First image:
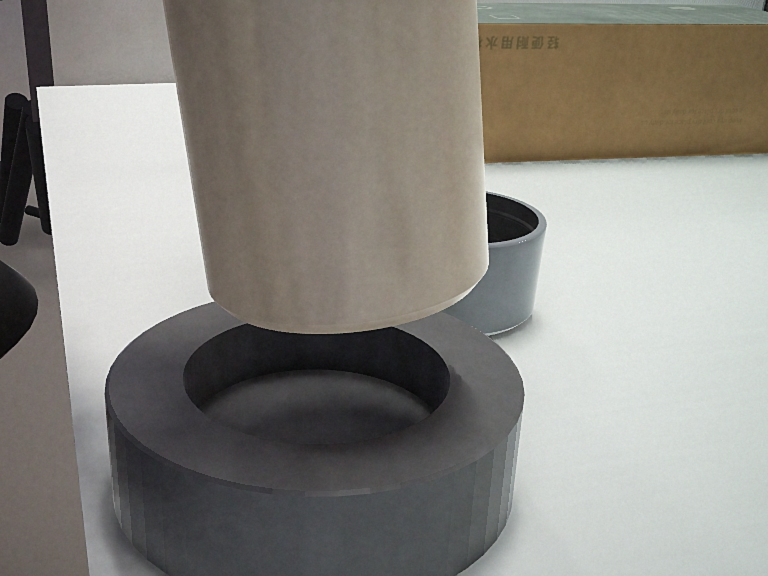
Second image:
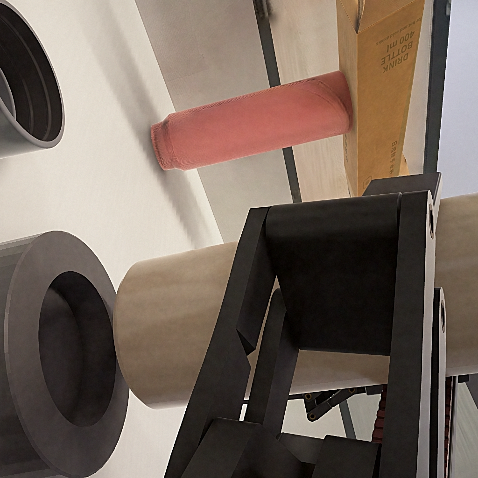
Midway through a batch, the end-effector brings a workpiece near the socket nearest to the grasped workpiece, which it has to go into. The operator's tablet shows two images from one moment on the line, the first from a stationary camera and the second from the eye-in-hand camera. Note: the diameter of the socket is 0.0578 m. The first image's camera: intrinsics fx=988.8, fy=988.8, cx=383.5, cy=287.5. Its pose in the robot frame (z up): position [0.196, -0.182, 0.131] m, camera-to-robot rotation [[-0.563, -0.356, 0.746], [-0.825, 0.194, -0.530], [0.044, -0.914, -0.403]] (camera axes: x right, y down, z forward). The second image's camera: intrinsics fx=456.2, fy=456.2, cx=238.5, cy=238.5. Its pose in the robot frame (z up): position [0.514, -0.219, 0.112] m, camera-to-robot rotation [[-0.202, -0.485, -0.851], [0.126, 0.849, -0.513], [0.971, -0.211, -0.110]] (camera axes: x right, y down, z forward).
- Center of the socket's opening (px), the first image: (317,371)
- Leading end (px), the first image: (349,281)
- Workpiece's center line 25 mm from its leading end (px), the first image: (337,162)
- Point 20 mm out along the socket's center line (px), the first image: (319,287)
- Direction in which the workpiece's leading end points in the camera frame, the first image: [0.08, 0.93, 0.36]
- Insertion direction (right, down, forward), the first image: [-0.04, 0.91, 0.40]
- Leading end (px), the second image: (148,333)
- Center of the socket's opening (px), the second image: (83,345)
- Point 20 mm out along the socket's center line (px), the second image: (132,336)
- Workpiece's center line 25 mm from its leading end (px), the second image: (208,323)
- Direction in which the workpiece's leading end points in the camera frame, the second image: [-0.95, 0.19, 0.24]
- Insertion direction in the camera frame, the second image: [-0.97, 0.21, 0.11]
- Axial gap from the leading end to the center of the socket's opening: 23.5 mm
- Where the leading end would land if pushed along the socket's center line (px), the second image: (92,344)
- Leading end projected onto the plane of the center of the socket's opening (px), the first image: (346,382)

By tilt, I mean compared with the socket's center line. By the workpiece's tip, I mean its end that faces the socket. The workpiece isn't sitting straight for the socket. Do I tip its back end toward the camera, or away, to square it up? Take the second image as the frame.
Away

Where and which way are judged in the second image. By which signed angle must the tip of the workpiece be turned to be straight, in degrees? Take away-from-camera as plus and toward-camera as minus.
-7°

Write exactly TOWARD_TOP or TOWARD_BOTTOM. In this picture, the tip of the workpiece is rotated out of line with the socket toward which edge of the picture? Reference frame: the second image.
TOWARD_TOP

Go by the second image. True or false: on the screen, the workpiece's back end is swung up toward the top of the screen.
False

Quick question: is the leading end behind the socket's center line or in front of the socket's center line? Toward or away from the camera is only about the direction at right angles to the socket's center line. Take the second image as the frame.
Behind

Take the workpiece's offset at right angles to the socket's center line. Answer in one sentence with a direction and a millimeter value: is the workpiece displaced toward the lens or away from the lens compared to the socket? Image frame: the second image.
It is displaced 7.8 mm away from the lens.
